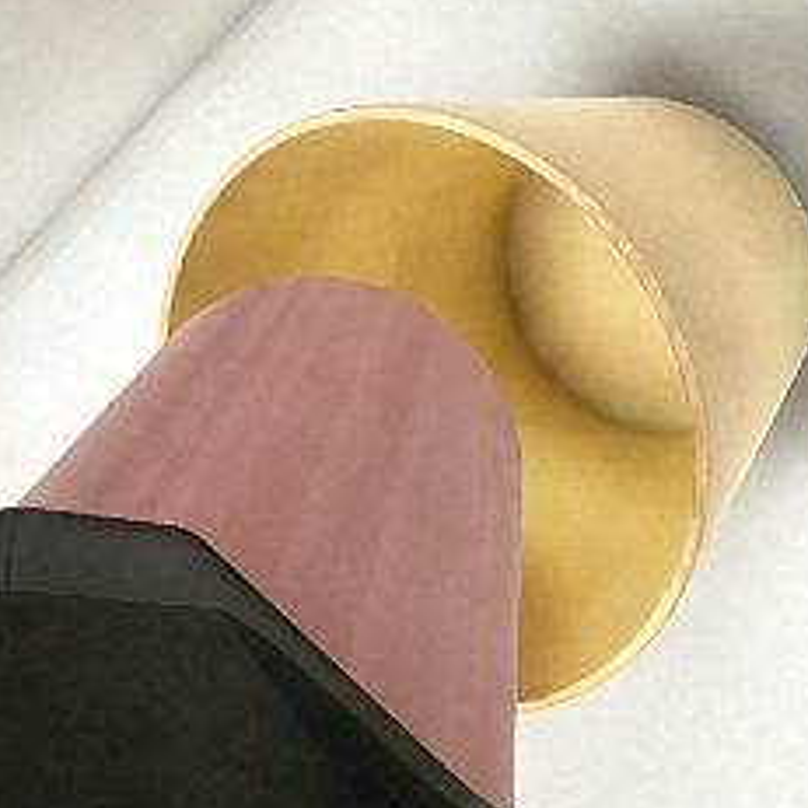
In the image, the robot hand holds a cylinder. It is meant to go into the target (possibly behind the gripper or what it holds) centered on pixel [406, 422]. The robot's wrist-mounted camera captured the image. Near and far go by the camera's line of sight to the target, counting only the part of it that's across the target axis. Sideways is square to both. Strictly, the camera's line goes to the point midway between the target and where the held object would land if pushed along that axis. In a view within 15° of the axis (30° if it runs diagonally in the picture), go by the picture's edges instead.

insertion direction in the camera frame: [0.46, -0.22, 0.86]
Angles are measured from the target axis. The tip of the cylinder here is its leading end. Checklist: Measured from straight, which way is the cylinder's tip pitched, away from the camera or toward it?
The tip is pitched 24° away from the camera.
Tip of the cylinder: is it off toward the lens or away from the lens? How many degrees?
Away from the lens, 24°
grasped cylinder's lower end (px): (322, 470)
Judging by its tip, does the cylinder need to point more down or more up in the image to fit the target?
down
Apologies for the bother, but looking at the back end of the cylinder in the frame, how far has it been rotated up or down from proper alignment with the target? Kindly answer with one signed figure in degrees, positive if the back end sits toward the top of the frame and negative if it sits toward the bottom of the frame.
-13°
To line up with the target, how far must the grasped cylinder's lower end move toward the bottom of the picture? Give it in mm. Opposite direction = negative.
0
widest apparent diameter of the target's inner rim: 614 px
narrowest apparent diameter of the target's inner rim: 489 px
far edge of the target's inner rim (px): (217, 539)
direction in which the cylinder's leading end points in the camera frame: [0.01, -0.19, 0.98]
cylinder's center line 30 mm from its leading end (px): (275, 584)
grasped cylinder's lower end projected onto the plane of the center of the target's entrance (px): (404, 419)
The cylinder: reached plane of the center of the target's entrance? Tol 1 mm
no
